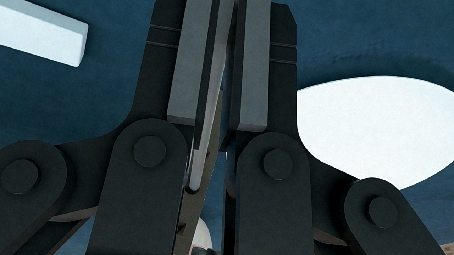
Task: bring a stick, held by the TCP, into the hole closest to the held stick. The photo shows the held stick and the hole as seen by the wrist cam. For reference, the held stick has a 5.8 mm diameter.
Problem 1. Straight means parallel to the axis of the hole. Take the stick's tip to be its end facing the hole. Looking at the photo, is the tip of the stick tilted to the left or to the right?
To the right.
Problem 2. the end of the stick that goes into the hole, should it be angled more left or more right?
left
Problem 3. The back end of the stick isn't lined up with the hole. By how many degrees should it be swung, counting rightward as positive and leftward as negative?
+13°
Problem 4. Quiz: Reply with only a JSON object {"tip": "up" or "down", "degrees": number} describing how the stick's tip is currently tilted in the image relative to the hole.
{"tip": "up", "degrees": 4}
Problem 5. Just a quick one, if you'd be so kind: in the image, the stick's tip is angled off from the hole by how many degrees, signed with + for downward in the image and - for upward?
-4°
